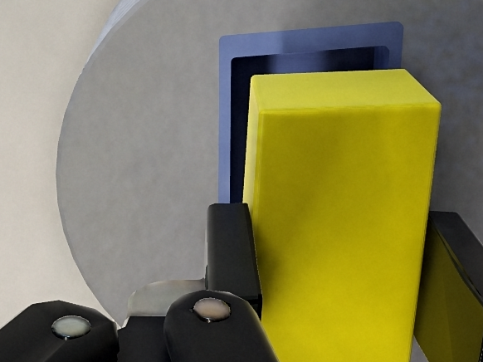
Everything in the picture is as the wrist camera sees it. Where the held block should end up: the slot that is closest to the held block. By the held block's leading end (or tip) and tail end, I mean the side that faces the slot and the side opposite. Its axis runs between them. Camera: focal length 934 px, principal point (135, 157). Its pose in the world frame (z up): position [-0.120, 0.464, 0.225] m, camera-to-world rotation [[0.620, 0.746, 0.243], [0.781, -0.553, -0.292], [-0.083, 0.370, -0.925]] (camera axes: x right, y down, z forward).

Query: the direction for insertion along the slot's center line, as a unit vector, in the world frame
[0.00, 0.00, -1.00]
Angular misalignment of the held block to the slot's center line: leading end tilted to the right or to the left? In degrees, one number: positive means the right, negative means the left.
-3
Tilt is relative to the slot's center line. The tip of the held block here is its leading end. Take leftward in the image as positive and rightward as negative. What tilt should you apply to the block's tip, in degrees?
-3°
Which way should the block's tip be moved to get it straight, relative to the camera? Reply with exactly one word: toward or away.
toward
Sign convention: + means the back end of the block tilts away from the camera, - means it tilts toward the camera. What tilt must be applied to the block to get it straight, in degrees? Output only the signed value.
+3
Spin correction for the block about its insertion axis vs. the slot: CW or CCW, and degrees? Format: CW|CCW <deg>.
CCW 3
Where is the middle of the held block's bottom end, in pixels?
(315, 215)
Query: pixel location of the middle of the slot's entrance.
(304, 191)
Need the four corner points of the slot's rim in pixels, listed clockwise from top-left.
(230, 49), (390, 47), (370, 321), (228, 318)
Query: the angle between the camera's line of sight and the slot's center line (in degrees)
24
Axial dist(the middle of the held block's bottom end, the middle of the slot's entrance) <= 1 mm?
No
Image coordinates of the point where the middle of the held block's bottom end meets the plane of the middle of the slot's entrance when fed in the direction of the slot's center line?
(309, 189)
